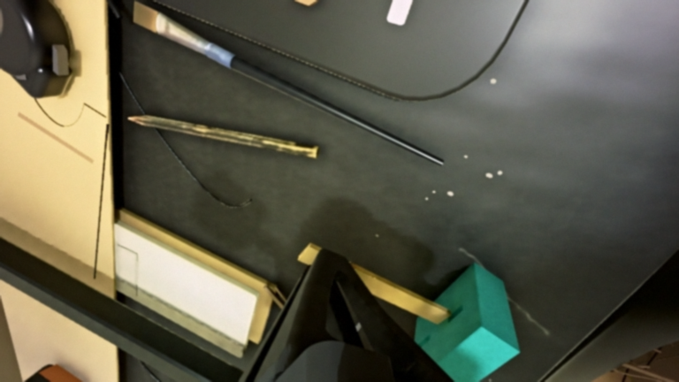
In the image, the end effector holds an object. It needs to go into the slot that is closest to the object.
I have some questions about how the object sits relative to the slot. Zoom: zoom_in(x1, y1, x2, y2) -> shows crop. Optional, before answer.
zoom_in(380, 260, 480, 360)
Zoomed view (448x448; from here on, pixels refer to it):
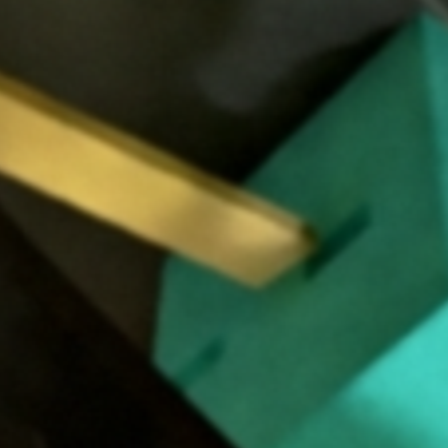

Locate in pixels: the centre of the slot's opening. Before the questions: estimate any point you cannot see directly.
(337, 241)

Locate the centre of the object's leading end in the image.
(288, 258)

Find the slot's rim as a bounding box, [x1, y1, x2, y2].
[304, 197, 371, 285]

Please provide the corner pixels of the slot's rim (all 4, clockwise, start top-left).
(304, 256), (370, 197), (371, 224), (304, 285)

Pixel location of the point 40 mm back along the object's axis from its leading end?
(20, 130)

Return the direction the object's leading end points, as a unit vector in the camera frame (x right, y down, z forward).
[0.85, 0.46, 0.24]

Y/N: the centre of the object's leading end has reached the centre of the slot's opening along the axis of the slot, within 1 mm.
yes

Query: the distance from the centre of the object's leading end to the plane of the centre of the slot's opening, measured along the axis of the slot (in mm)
0.9 mm

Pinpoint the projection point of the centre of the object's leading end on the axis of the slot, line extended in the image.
(330, 236)

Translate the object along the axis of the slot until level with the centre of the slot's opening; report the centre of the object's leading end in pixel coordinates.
(294, 262)

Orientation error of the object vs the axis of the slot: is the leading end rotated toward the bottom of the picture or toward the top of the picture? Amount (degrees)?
up, 7°

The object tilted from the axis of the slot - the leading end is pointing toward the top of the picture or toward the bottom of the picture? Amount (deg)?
up, 7°

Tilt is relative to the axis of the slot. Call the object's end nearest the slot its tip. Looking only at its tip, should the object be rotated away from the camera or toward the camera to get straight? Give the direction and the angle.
Toward the camera, 16°

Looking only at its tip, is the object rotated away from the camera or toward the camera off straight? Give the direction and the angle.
Away from the camera, 16°

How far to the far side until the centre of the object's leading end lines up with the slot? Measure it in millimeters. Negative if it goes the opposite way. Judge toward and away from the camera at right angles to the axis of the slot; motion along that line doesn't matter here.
-7.0
